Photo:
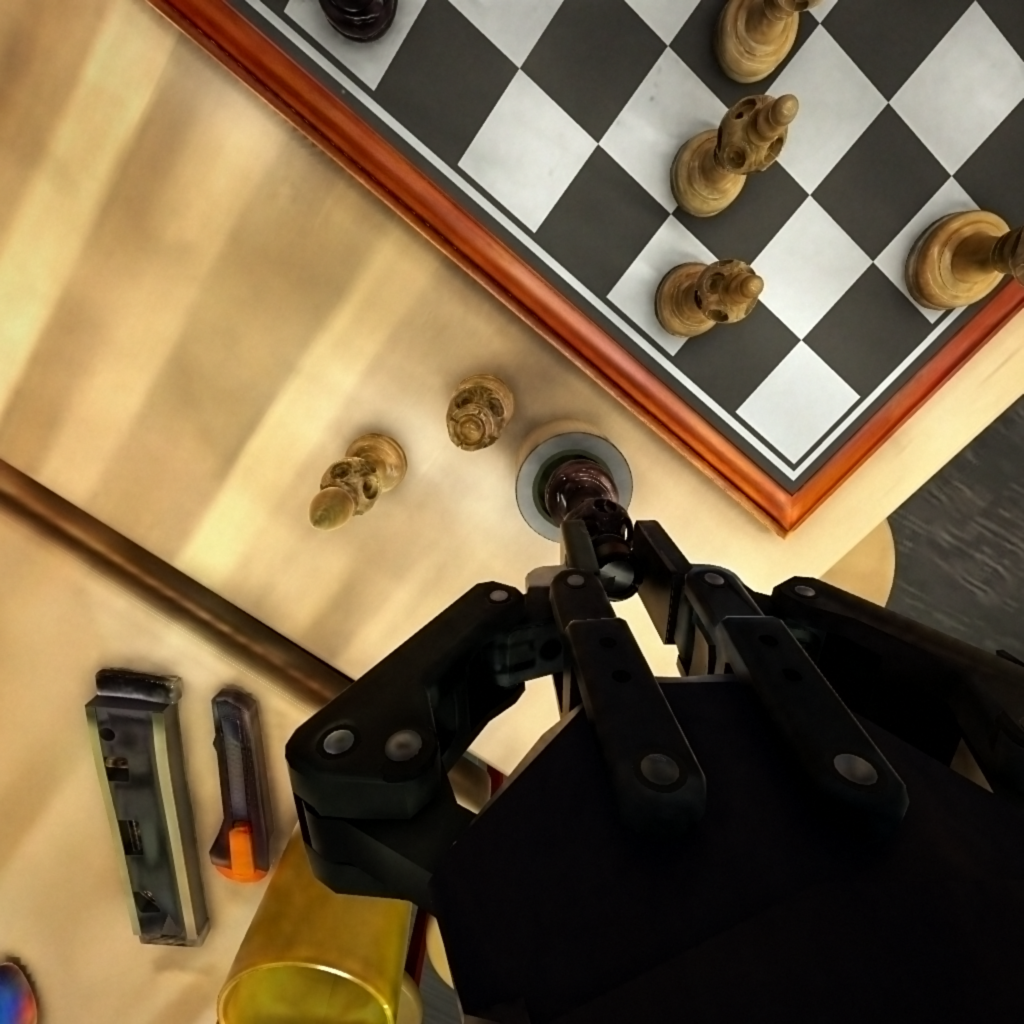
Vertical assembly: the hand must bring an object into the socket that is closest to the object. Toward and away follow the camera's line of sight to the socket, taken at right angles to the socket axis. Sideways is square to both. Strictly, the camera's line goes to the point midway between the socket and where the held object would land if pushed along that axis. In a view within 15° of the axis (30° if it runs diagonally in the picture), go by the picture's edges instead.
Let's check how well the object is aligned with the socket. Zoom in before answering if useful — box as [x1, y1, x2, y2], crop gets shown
[480, 400, 660, 580]
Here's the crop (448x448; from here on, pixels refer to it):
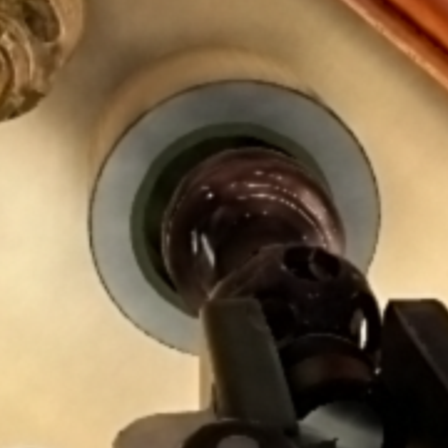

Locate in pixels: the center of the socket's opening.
(234, 225)

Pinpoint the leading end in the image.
(249, 232)

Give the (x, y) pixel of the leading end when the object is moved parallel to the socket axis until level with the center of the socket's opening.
(244, 222)

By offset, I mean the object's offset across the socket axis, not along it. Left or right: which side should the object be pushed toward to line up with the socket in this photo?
left

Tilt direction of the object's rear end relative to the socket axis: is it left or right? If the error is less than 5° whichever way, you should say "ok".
ok

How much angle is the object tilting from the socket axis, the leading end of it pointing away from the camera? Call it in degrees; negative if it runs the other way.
-1

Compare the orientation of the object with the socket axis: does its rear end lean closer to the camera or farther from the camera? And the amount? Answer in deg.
farther, 1°
